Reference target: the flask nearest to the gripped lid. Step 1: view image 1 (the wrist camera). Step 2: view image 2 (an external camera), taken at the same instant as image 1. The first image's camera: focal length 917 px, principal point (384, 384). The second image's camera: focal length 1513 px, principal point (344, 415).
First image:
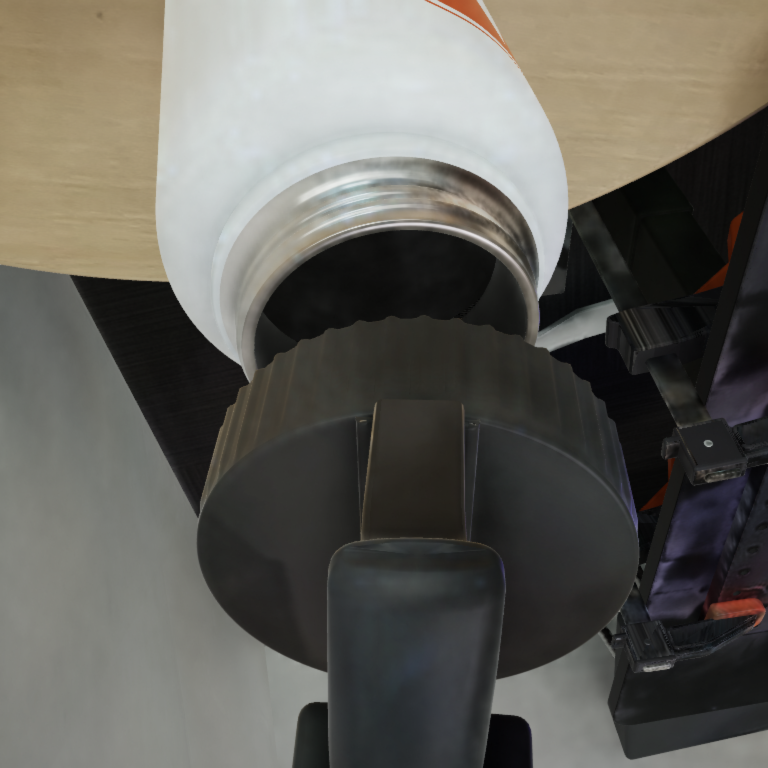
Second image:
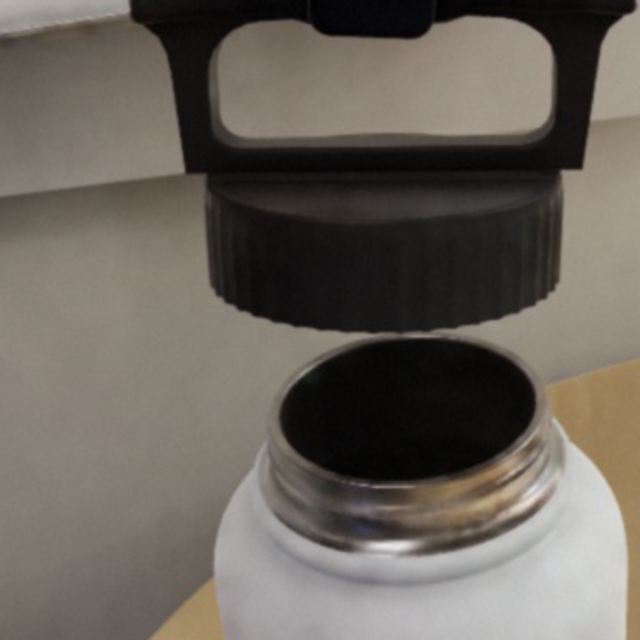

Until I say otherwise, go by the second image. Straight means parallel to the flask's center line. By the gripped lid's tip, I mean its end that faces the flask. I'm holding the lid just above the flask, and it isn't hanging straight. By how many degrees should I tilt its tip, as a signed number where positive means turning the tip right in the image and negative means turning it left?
4°
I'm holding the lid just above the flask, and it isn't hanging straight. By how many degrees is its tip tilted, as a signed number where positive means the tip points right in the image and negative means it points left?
-4°
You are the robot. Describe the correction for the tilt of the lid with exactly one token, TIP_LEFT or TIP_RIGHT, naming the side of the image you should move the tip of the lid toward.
TIP_RIGHT
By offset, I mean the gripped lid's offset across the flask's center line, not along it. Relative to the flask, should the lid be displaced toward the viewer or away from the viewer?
Toward the viewer
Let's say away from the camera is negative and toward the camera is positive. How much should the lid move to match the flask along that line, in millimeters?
+0.7 mm
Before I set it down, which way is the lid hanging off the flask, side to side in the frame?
Left
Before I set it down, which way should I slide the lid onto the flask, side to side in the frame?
Right
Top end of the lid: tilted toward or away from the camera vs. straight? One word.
away
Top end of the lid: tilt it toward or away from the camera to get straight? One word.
toward
